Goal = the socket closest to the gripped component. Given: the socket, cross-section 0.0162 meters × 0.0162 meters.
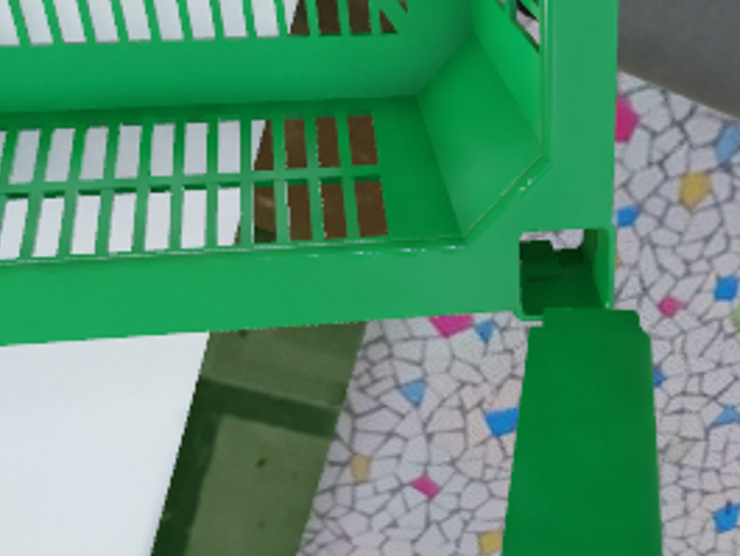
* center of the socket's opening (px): (564,272)
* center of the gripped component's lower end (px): (592,352)
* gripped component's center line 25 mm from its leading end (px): (589,424)
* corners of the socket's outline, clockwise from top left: (518,232), (609,227), (606,309), (520,315)
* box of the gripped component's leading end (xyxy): [544, 307, 640, 395]
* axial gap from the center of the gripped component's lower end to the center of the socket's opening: 27 mm
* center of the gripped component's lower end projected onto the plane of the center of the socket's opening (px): (565,276)
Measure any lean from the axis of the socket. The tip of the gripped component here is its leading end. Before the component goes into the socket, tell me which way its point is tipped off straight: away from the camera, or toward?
Away
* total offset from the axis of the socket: 1 mm
